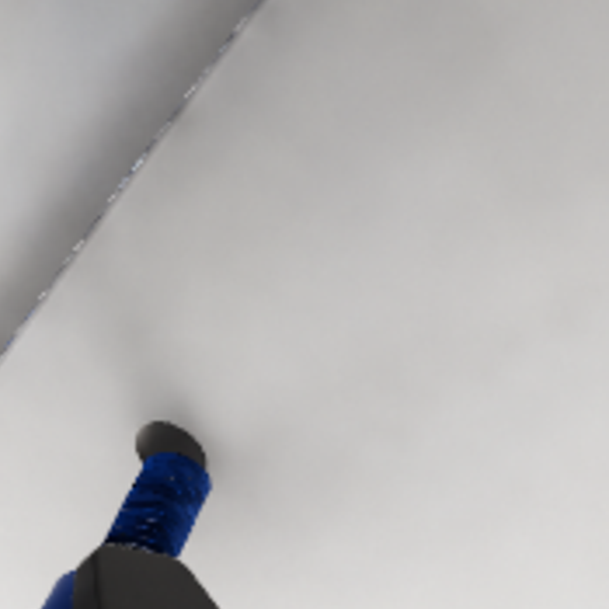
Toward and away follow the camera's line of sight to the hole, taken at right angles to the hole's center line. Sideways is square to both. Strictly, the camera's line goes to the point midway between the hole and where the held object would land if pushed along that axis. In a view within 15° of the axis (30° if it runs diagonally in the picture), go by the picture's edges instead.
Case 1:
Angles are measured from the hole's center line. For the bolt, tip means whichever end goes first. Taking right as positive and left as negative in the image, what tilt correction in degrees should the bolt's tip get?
6°
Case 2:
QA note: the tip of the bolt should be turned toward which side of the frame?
Right
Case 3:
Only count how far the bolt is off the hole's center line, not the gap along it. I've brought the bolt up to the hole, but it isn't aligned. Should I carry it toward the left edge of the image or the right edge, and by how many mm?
The left edge, 2.2 mm
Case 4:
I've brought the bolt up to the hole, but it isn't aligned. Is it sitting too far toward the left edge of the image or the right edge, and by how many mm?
The right edge, 2.2 mm
